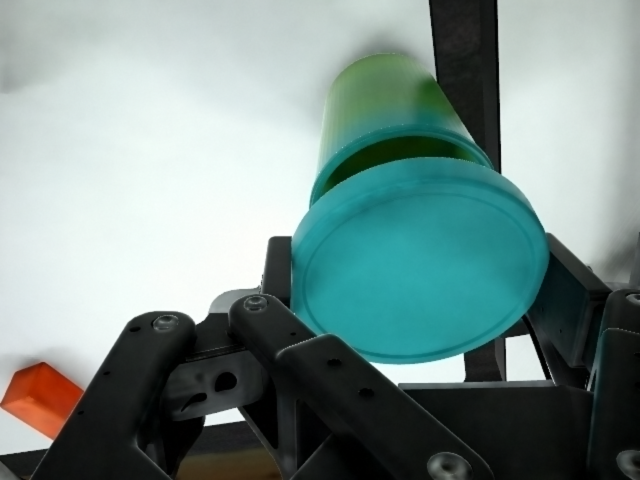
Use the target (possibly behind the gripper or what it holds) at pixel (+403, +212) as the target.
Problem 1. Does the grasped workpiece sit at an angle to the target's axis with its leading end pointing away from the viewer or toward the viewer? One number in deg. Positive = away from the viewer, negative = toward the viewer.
0.6
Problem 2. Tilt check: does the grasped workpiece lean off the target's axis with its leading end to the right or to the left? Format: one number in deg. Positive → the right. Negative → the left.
-1.2
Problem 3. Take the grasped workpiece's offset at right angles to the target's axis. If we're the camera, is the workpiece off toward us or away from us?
toward us
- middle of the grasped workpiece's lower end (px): (411, 262)
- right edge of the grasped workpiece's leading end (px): (539, 235)
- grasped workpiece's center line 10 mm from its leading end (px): (417, 287)
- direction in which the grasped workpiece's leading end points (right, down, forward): [-0.04, -0.65, 0.76]
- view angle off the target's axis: 39.9°
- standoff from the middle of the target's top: 35.8 mm
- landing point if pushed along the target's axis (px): (396, 189)
